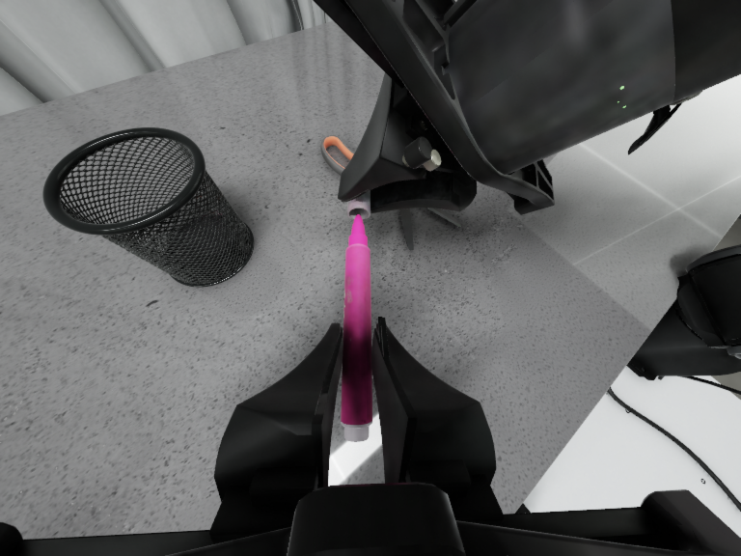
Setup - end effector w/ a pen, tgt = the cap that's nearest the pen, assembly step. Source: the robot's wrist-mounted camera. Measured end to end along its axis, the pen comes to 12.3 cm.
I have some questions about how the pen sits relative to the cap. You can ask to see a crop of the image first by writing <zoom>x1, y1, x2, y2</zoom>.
<zoom>300, 180, 400, 280</zoom>
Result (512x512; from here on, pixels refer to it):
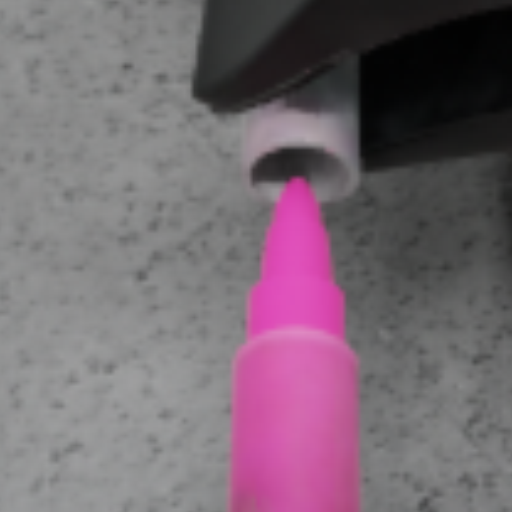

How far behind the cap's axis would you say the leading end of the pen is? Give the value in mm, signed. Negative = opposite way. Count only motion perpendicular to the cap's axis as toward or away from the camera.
-0.3

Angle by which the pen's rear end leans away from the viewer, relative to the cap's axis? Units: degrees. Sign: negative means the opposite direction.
0

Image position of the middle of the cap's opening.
(299, 177)

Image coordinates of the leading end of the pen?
(297, 179)

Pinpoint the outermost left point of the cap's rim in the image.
(249, 176)

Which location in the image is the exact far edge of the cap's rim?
(299, 206)

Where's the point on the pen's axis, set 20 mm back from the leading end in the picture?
(296, 320)

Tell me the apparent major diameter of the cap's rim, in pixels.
98 px

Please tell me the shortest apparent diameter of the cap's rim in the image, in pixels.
60 px

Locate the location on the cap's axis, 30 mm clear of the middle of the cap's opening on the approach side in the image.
(299, 390)

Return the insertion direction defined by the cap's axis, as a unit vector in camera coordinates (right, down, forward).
[-0.02, -0.94, 0.35]

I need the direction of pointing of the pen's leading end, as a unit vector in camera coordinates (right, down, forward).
[-0.01, -0.94, 0.35]

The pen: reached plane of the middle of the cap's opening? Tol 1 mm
Yes

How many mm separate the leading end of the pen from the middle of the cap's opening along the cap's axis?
0.6 mm

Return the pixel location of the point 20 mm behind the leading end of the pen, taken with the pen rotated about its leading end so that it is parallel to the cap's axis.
(297, 319)

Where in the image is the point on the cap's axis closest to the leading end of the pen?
(299, 181)

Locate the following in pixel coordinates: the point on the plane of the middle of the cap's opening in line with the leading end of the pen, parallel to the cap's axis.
(297, 175)
